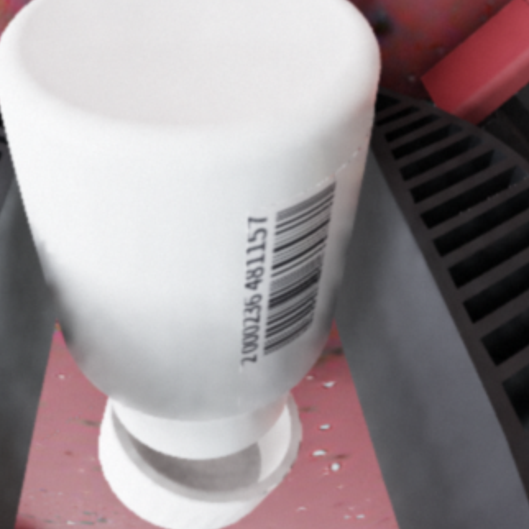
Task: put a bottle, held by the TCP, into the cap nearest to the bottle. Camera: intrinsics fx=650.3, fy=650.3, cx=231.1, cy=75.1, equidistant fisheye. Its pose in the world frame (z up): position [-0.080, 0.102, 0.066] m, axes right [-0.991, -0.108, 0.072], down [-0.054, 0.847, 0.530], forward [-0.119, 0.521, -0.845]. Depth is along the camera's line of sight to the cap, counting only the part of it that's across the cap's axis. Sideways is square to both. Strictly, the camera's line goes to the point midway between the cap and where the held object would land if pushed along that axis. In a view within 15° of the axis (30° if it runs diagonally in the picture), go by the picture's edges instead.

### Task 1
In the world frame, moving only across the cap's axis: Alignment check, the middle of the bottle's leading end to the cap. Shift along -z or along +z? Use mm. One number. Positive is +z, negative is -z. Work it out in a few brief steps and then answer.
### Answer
Move right ≈ 3.7 mm, along [-0.89, 0.16, 0.44]
Move to the far side ≈ -0.6 mm, along [-0.43, 0.08, -0.90]
z: 3.7 × 0.44 + -0.6 × -0.9 = 2.2 mm
Final answer: +2.2
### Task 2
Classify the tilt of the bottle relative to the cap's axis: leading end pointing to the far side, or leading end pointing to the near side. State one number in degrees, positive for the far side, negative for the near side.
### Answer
+8
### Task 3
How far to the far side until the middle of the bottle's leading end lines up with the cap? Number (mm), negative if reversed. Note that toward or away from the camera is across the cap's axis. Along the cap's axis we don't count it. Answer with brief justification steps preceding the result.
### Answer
Leading end at x=199, y=378, cap at x=208, y=414
Gap along the axis ≈ 6.9 mm
Pushed straight in, it lands at x=187, y=401
Its miss has a component of 3.0 px to the far side
Scale that way ≈ 5.39 px/mm
Offset = 3.0 / 5.39 = 0.6 mm
Final answer: -0.6
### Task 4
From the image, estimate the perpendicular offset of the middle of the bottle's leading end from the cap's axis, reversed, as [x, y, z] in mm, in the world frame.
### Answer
[-3.1, 0.6, 2.1]
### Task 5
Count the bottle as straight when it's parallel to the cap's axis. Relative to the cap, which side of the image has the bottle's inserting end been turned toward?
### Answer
Right
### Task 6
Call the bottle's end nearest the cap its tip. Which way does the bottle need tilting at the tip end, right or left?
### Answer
Left
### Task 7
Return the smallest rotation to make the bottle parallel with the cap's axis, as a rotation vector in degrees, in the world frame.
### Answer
[1, 0, -16]
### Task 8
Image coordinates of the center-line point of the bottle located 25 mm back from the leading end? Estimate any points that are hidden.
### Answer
x=194, y=270
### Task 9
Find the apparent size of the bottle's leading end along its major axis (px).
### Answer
180
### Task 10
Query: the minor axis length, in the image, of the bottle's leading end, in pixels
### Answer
150
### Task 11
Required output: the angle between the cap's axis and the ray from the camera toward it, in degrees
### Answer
32
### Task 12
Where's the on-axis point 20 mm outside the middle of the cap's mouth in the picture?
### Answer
x=248, y=344
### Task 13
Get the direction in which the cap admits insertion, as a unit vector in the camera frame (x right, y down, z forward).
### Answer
[-0.28, 0.82, 0.49]
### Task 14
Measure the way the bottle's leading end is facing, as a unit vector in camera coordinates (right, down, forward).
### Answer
[-0.01, 0.84, 0.54]
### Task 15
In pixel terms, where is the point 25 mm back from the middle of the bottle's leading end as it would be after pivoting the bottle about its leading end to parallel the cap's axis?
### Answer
x=251, y=271
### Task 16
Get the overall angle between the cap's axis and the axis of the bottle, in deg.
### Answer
16
